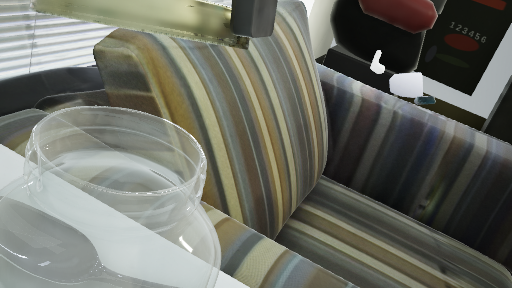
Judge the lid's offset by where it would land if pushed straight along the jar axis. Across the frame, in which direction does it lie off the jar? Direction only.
left

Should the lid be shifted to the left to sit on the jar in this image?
No

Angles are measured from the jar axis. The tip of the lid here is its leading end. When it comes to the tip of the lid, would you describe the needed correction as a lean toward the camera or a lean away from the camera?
Away

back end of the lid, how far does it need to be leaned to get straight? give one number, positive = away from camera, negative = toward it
-17°

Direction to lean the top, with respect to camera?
Toward the camera.

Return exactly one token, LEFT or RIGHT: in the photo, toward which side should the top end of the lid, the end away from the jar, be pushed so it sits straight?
RIGHT

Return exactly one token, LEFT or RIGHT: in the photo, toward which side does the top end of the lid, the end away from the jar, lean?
LEFT

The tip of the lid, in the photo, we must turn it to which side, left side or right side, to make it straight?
left
